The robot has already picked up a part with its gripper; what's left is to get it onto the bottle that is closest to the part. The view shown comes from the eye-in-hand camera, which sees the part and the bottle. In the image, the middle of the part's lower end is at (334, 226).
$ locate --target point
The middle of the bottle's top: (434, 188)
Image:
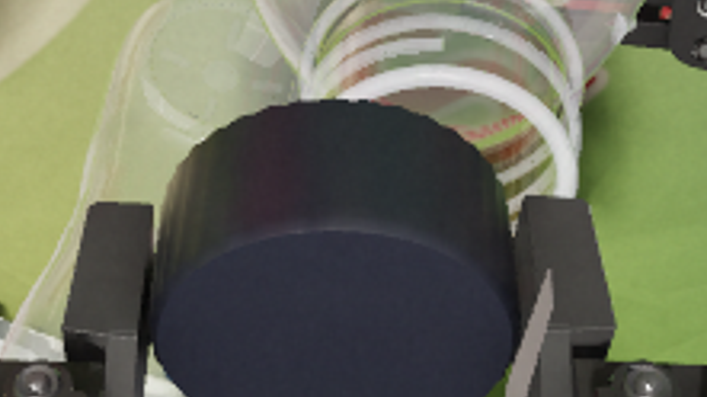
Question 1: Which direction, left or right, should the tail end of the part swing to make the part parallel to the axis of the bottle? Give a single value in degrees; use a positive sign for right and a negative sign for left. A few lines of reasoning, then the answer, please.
Leading end at (334, 226)
10 mm back along its center line: (333, 293)
If it were straight, that would be at (325, 286)
The difference has a component of 8.3 px right
At about 9.0 px/mm, that's 8.3 / 9.0 = 0.9 mm
Its tail end leans asin(0.9 / 10) = 5° that way, so its leading end points left
Final answer: -5

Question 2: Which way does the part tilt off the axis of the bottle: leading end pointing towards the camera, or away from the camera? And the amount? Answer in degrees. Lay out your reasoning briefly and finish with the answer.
If it were straight, the part would be seen about 42° from end-on
It's seen about 48° from end-on
Its tail end leans 48 - 42 = 6° away from the camera, so its leading end points towards the camera
Final answer: 6° towards
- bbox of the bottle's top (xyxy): [294, 73, 576, 288]
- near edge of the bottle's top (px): (449, 73)
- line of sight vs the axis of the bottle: 40°
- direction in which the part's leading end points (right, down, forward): [0.02, -0.76, 0.65]
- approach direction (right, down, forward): [0.12, -0.68, 0.72]
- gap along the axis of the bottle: 7.5 mm
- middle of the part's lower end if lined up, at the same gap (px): (431, 230)
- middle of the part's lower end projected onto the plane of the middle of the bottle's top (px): (339, 184)
